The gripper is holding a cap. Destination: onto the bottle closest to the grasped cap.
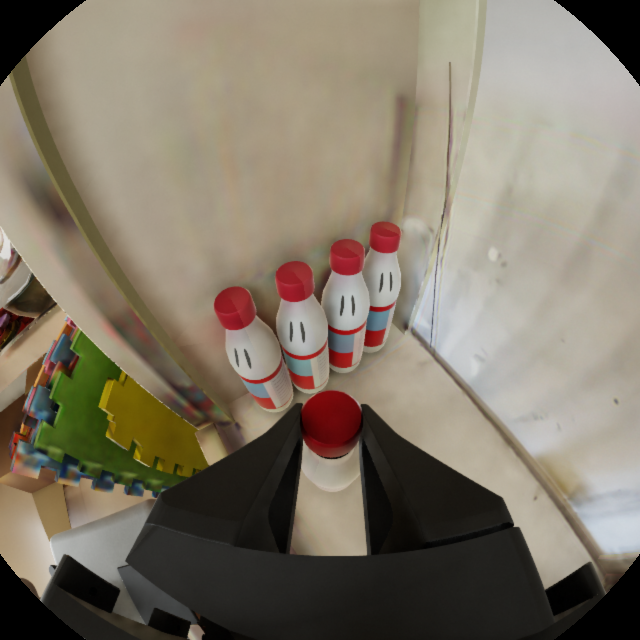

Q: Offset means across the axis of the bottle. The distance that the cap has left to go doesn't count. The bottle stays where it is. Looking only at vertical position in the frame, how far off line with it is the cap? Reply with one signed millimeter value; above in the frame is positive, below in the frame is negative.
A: +2.1 mm

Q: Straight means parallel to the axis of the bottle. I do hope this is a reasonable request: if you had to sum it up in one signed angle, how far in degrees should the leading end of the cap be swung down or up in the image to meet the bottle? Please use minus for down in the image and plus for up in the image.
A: +5°
